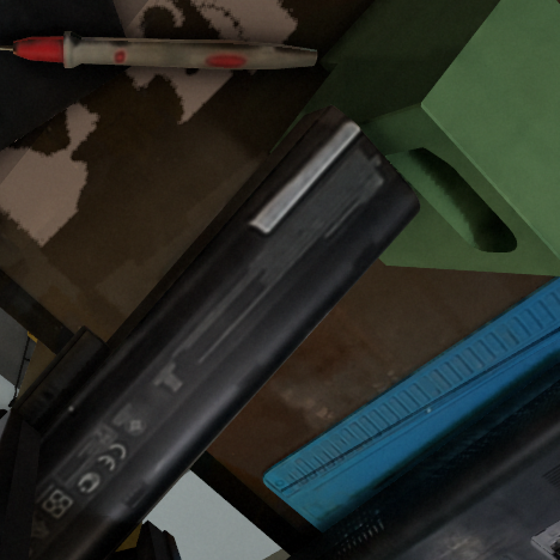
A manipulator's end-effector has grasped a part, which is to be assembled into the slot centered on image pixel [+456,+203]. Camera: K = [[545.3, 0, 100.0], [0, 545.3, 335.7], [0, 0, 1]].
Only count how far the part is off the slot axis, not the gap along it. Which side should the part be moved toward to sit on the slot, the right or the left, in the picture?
right
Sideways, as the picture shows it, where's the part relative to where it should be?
Too far left
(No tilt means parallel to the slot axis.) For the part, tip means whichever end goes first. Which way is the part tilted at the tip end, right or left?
Right
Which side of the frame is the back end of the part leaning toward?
Left
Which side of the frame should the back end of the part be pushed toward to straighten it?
Right
